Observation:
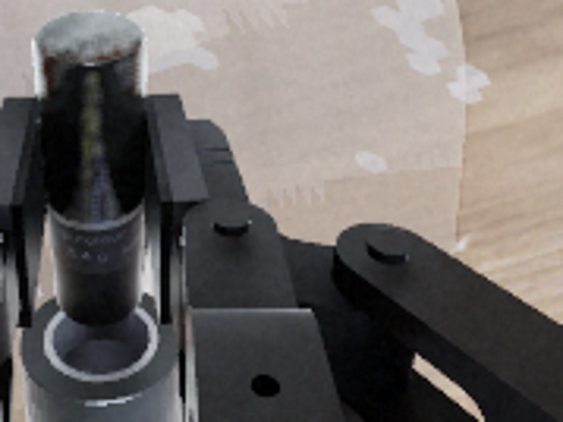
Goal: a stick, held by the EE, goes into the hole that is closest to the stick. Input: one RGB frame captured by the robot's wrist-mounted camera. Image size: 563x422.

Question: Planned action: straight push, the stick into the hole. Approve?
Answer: No. Swing the stick's back end 9° away from the camera, pivoting on its leading end. Shift the stick 4.3 mm towards the camera. Then push it straight in.
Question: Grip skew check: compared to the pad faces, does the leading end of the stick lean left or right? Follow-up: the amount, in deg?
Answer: 0°
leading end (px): [99, 294]
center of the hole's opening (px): [101, 336]
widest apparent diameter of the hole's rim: 98 px
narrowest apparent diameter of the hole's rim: 71 px
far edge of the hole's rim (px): [99, 303]
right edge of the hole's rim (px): [149, 334]
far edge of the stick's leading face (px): [97, 261]
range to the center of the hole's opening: 15.7 cm
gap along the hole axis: 7.6 mm
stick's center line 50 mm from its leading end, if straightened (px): [91, 73]
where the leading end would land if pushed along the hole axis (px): [100, 322]
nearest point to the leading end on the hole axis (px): [100, 308]
